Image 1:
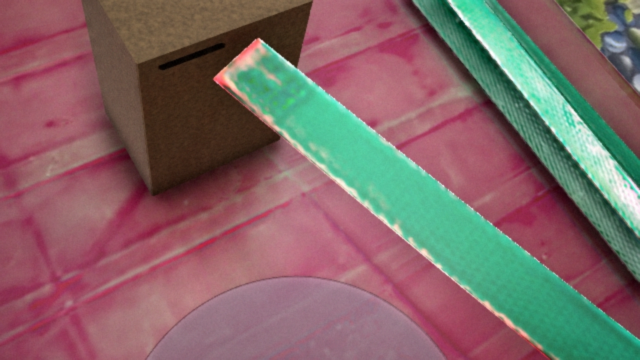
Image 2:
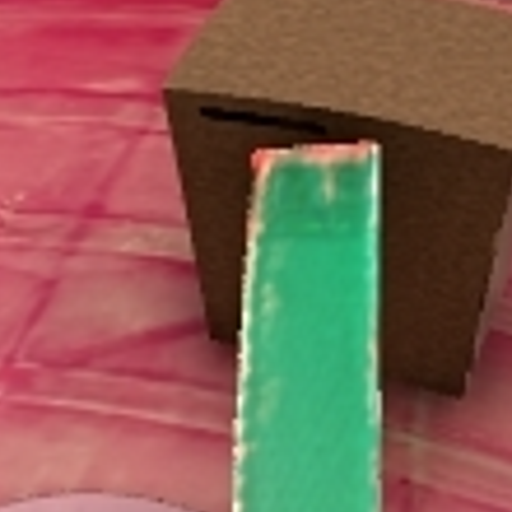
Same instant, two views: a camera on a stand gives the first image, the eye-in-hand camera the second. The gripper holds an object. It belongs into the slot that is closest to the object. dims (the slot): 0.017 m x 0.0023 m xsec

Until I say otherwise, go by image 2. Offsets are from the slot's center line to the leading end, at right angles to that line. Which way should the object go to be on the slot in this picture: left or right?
left

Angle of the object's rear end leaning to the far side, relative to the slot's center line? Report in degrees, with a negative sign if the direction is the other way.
-8.0

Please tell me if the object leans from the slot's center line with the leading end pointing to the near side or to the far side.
Far side

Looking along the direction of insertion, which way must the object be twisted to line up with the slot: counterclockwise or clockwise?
clockwise

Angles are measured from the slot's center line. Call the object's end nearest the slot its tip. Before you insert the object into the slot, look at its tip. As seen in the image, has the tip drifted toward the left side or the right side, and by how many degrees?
The left side, 16.3 degrees

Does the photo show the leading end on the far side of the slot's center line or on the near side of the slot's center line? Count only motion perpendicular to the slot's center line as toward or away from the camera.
Near side

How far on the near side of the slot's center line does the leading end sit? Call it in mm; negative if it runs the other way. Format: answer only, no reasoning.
3
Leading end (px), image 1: [235, 58]
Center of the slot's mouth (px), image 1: [192, 56]
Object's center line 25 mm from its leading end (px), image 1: [318, 122]
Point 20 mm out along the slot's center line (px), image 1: [234, 123]
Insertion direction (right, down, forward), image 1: [-0.53, -0.79, 0.30]
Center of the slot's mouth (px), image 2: [262, 120]
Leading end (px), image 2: [315, 148]
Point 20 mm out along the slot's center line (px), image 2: [210, 210]
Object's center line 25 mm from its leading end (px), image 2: [318, 271]
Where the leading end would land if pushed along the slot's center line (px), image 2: [327, 127]
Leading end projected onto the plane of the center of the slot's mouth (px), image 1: [225, 42]
